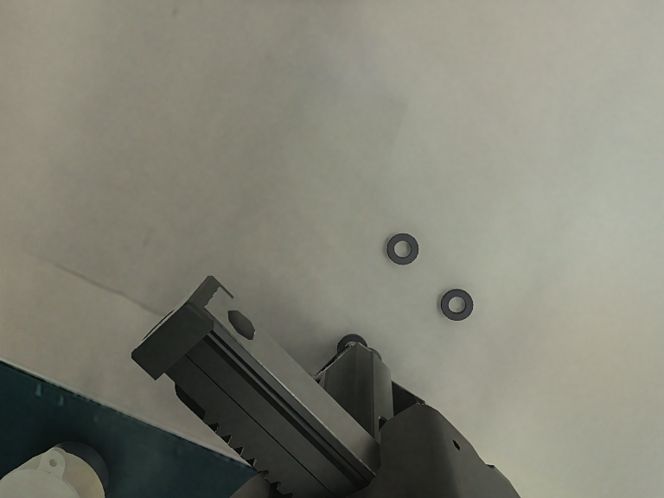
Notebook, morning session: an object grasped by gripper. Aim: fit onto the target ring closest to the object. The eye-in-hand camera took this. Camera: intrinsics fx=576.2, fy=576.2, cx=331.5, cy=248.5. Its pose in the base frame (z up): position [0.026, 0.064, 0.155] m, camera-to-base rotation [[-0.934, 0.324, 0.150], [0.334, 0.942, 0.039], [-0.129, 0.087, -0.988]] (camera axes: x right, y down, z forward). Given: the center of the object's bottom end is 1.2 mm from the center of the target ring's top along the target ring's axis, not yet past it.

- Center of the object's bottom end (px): (366, 360)
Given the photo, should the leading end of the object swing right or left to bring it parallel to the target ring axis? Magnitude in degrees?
Can't tell exactly from this view: probably between 18° left and 10° right. I'd look again from closer, or from another side.
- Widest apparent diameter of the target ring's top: 31 px
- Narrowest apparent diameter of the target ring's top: 30 px
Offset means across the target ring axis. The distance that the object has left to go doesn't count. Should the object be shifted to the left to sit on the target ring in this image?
Yes
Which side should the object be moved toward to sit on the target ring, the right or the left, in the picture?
left
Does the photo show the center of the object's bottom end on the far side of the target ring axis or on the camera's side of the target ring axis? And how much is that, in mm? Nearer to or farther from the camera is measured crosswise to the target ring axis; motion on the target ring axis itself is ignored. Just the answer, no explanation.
1.5 mm to the far side
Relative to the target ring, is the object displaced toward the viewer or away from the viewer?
Away from the viewer
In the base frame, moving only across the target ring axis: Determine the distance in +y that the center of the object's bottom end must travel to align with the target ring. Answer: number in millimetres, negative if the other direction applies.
-4.2
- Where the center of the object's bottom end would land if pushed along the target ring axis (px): (366, 359)
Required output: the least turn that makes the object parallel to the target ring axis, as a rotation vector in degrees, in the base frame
[13, -1, 0]
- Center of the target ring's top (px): (352, 350)
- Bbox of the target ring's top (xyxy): [336, 334, 367, 365]
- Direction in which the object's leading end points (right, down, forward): [0.07, -0.30, 0.95]
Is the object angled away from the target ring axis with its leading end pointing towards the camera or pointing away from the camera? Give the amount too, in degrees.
Can't tell exactly from this view: probably between 28° towards and 0°. A closer look or another angle would help.
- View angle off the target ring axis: 16°
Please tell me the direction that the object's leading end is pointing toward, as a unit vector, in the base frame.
[-0.02, -0.23, -0.97]
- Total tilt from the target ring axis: 13°
